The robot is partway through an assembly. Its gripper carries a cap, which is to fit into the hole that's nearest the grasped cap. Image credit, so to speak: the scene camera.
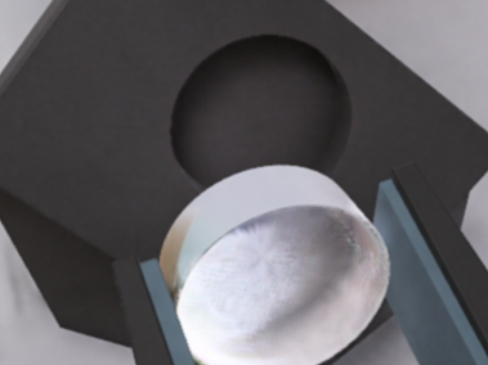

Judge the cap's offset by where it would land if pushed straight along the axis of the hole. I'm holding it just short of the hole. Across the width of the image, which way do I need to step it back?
To the right.
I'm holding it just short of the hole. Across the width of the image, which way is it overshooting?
To the left.
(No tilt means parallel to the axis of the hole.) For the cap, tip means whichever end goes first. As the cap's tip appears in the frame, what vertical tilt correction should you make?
Tip tilted down
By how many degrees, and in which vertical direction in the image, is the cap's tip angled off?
11.2° up
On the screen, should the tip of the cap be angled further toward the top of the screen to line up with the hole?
No
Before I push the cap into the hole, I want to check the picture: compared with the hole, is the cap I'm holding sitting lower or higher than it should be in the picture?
lower
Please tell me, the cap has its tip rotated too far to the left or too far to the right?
Too far to the left.
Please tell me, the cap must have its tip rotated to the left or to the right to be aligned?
To the right.
